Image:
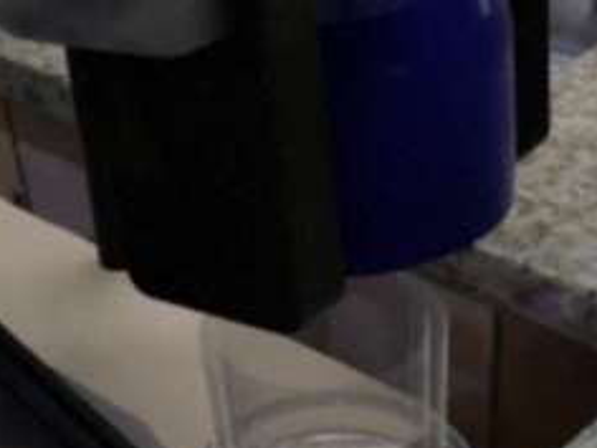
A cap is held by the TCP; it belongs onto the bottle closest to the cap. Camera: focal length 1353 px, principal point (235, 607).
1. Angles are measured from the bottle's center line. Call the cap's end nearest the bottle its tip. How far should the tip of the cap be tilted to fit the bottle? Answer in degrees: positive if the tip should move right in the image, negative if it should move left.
-2°
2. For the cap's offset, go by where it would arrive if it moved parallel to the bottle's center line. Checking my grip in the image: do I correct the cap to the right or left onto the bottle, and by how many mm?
Left, 4 mm
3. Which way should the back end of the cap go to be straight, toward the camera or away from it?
Toward the camera, by 3°.
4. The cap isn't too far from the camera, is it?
Yes, it is.
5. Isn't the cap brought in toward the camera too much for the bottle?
No
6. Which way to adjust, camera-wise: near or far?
Near.
